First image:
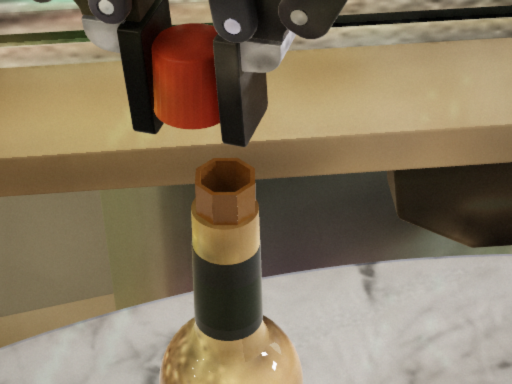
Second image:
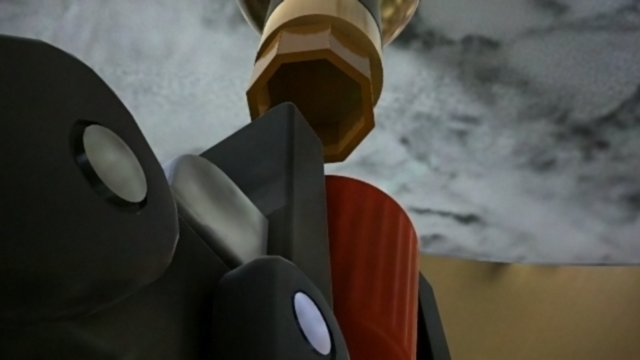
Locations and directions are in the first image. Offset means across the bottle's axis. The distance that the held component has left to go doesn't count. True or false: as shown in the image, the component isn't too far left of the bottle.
False
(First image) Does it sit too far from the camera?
Yes.
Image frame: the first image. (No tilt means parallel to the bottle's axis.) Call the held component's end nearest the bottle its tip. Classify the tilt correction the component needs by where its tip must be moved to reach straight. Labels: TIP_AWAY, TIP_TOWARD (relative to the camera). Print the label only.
TIP_AWAY
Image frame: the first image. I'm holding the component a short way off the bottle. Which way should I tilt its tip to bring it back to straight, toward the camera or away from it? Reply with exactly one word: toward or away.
away
